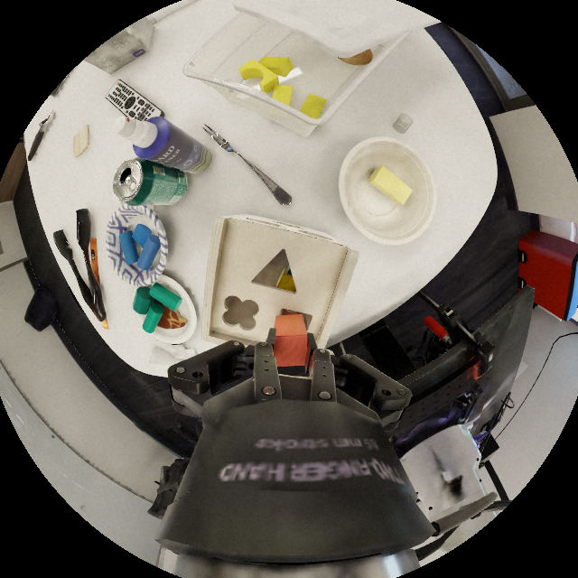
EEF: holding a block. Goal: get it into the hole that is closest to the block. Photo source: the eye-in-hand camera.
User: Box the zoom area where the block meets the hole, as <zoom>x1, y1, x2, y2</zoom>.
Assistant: <zoom>230, 300, 340, 410</zoom>
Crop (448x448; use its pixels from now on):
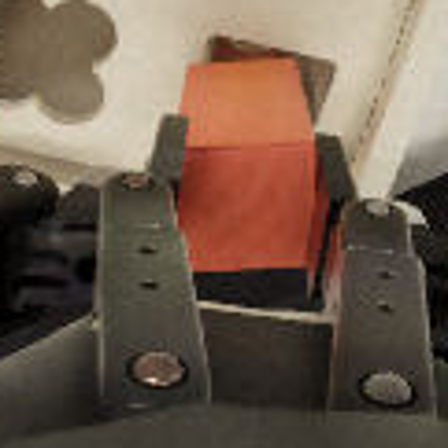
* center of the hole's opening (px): [257, 103]
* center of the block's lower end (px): [244, 111]
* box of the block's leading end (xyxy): [186, 56, 300, 164]
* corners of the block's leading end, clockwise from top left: [186, 63], [296, 56], [300, 157], [195, 164]
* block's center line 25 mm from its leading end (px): [246, 146]
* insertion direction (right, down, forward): [0.01, -0.36, 0.93]
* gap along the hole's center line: 3.9 mm
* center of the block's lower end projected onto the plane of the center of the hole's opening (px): [244, 104]
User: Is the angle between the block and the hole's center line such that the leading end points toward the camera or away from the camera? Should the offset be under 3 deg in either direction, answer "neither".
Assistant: away
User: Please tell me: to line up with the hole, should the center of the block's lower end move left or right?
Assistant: right
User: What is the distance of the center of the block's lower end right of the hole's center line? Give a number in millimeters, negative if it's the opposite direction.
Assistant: -3.5
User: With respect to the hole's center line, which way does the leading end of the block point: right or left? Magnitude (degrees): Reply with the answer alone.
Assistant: 1.1 deg left
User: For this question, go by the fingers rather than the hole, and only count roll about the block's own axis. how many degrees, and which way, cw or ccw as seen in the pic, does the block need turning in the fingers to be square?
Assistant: 11.2° cw
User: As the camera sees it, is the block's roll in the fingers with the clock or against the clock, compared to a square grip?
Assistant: against the clock
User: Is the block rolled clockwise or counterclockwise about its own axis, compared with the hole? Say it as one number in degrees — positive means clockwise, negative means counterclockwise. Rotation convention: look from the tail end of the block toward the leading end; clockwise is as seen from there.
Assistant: -17.8
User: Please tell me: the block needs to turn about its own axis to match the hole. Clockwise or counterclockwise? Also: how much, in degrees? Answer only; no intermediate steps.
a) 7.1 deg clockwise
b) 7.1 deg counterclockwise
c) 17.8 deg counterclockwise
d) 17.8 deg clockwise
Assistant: d
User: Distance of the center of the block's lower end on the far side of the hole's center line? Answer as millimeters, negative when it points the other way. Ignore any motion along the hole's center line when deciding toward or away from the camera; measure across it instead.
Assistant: 0.1
